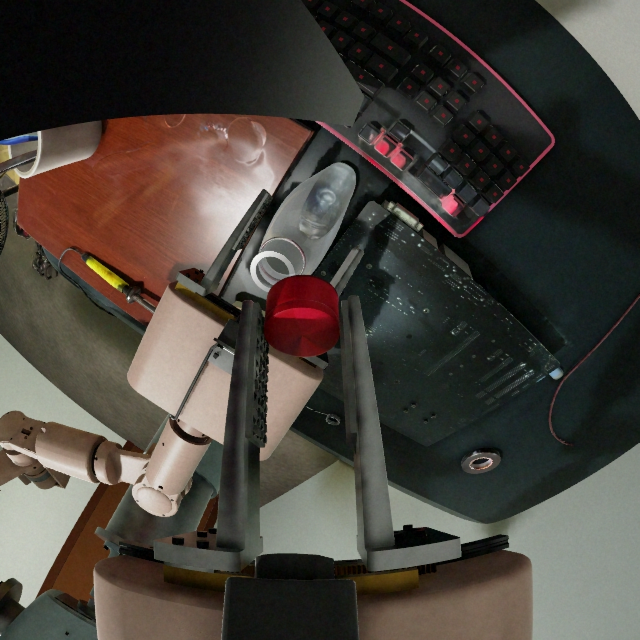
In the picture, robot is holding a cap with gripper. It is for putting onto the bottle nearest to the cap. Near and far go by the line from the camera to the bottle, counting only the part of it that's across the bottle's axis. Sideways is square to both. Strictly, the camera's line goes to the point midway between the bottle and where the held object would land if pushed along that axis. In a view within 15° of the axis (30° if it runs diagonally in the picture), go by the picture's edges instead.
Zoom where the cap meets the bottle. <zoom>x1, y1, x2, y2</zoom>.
<zoom>220, 180, 440, 400</zoom>
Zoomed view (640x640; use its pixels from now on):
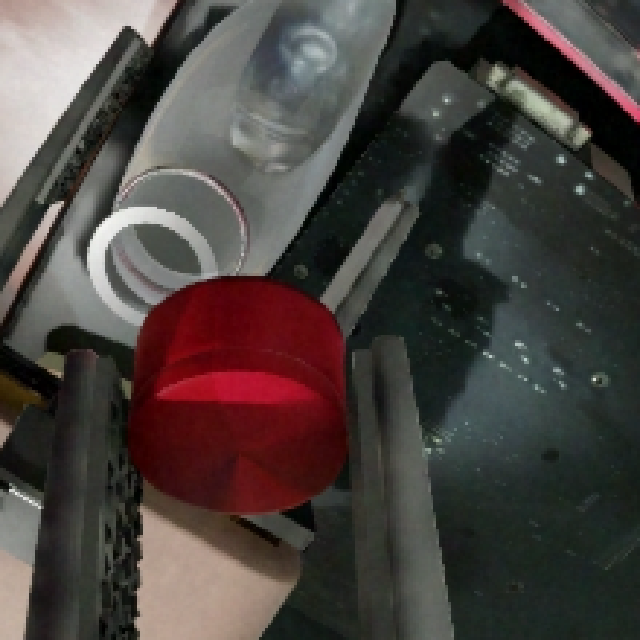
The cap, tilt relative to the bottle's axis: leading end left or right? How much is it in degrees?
Left, 17 degrees
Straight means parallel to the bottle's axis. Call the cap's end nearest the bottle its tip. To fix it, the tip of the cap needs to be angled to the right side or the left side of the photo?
It needs to be angled to the right side.
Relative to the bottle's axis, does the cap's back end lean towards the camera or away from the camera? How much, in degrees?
Away, 7 degrees
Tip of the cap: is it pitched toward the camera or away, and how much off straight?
Toward, 7°
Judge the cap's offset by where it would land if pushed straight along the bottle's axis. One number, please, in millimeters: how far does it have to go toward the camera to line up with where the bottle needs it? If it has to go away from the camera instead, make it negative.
-16.6 mm
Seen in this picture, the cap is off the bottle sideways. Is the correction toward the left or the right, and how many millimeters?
Toward the left, 19.6 mm
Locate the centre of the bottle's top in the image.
[152, 270]
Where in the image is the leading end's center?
[241, 356]
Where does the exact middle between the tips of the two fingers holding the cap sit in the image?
[239, 396]
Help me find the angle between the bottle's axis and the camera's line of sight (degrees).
32 degrees
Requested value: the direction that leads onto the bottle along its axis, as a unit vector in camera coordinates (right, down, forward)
[0.19, -0.54, 0.82]
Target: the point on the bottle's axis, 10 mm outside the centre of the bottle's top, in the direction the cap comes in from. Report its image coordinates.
[134, 294]
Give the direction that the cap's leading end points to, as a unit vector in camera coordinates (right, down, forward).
[-0.01, -0.74, 0.67]
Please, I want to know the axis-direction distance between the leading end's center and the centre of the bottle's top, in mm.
34.6 mm
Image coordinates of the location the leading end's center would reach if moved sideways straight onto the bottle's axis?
[82, 366]
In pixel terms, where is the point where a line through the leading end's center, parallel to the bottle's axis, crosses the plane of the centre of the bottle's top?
[288, 257]
